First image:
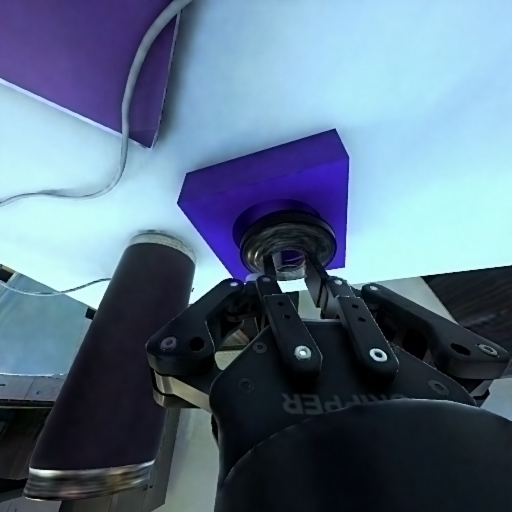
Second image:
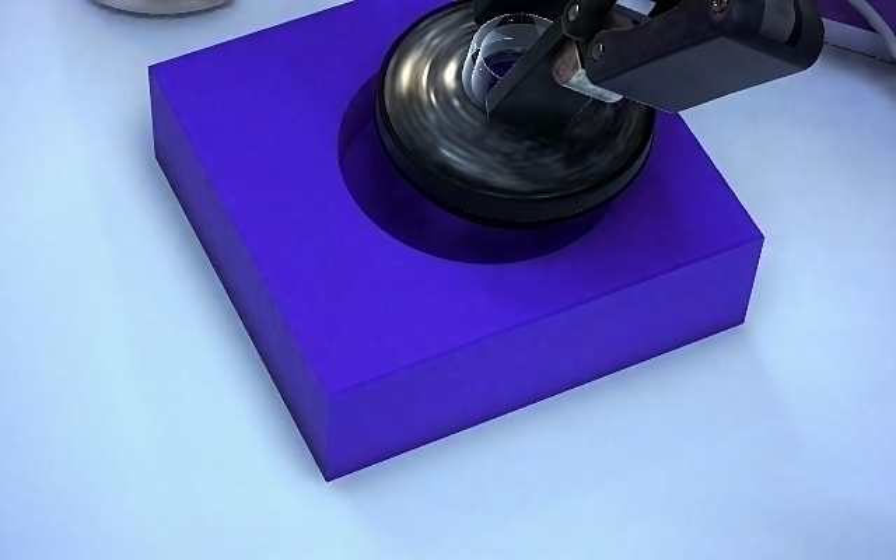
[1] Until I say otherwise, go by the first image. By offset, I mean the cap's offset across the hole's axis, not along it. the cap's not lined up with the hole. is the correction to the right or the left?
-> to the left
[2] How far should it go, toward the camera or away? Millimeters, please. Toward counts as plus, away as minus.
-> -5.8 mm
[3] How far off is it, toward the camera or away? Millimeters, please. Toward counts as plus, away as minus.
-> +5.8 mm
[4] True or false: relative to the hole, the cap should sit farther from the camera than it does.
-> True
